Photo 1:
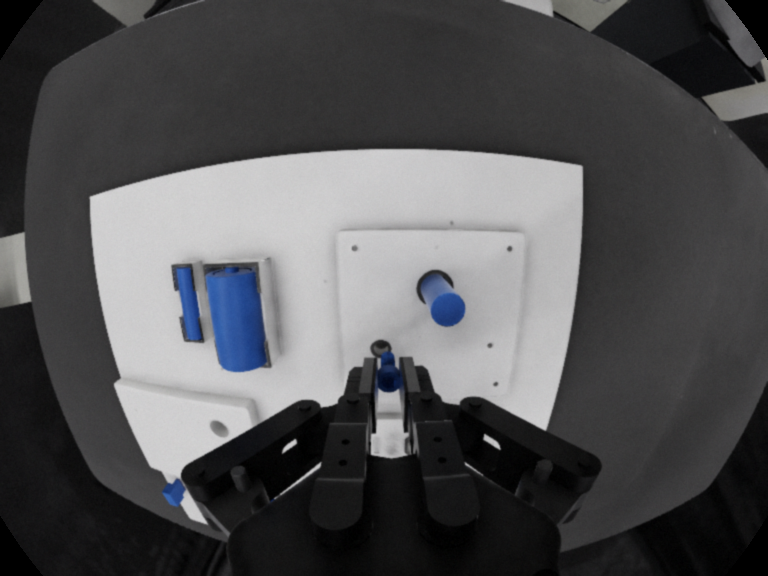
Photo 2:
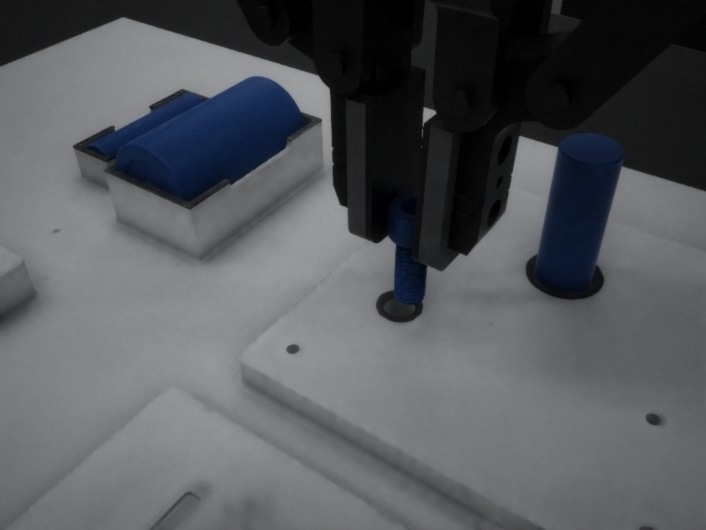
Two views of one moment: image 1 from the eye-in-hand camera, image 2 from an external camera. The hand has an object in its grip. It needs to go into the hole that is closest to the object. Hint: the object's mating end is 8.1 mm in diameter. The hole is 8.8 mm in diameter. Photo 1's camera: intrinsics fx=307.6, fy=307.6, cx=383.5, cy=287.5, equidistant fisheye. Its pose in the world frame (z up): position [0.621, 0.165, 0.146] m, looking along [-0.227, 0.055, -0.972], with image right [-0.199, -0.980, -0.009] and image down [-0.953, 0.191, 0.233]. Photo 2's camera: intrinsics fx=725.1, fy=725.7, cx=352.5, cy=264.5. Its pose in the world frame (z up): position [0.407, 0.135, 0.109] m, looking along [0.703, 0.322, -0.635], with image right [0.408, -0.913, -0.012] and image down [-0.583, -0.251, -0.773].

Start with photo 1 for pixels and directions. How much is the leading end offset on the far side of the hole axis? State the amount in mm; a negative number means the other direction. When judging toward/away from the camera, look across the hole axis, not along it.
+1.9
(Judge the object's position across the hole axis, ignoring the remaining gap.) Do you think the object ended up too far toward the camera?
No
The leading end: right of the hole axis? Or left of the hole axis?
right
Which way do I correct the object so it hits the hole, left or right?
left
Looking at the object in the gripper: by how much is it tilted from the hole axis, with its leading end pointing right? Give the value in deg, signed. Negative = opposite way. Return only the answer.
-1
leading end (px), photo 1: (387, 357)
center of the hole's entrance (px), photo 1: (381, 349)
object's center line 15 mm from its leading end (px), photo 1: (388, 369)
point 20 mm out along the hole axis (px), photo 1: (380, 364)
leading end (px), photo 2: (409, 295)
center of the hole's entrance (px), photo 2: (399, 305)
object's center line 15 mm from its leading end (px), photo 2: (411, 250)
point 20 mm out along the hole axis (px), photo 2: (401, 247)
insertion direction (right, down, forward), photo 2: [0.01, 0.77, 0.63]
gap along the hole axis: 7.4 mm
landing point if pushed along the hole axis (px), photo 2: (408, 315)
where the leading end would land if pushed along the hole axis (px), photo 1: (387, 352)
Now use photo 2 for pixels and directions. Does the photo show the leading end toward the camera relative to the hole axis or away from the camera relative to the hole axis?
toward
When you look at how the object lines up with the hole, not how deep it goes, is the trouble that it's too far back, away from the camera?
No
